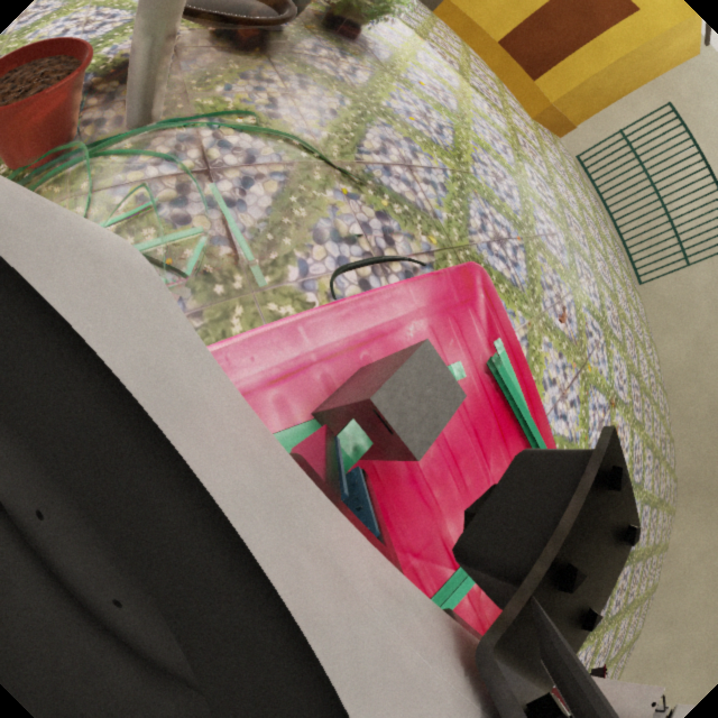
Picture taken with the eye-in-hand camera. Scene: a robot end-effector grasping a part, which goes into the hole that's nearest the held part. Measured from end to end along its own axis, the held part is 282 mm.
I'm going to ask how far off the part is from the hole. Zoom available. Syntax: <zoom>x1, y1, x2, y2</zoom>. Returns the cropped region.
<zoom>320, 370, 440, 490</zoom>
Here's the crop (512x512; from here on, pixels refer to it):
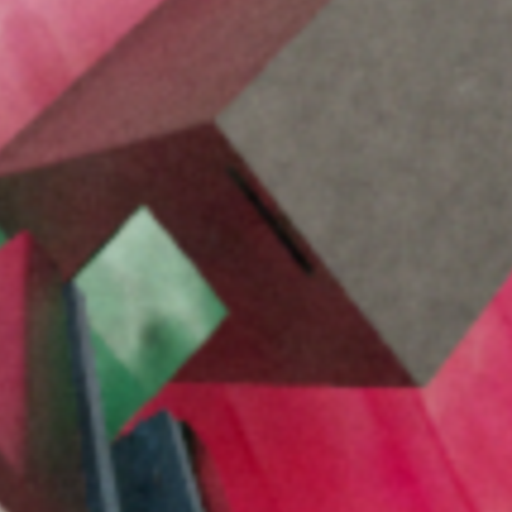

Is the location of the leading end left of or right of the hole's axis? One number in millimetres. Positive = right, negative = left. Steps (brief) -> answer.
Leading end at (184, 260), hole at (270, 221)
Gap along the axis ≈ 9.4 mm
Pushed straight in, it lands at (237, 204)
Its miss has a component of 35.9 px left
Scale that way ≈ 8.97 px/mm
Offset = 35.9 / 8.97 = 4.0 mm
Final answer: -4.0

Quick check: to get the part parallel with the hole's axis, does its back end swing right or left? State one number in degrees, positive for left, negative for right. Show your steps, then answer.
Leading end at (184, 260)
10 mm back along its center line: (129, 322)
If it were straight, that would be at (126, 322)
The difference has a component of 2.0 px right
At about 9.44 px/mm, that's 2.0 / 9.44 = 0.2 mm
Its back end leans asin(0.2 / 10) = 1° that way, so its leading end points left
Final answer: 1

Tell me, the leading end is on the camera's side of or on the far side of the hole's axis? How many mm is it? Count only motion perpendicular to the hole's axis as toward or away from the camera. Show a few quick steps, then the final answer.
Leading end at (184, 260), hole at (270, 221)
Gap along the axis ≈ 9.4 mm
Pushed straight in, it lands at (237, 204)
Its miss has a component of 10.7 px away from the camera
Scale that way ≈ 4.17 px/mm
Offset = 10.7 / 4.17 = 2.6 mm
Final answer: far side, 2.6 mm

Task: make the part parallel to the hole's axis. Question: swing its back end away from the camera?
yes

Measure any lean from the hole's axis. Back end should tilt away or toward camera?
away

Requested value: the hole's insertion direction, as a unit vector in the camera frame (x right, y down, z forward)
[0.63, -0.56, 0.54]
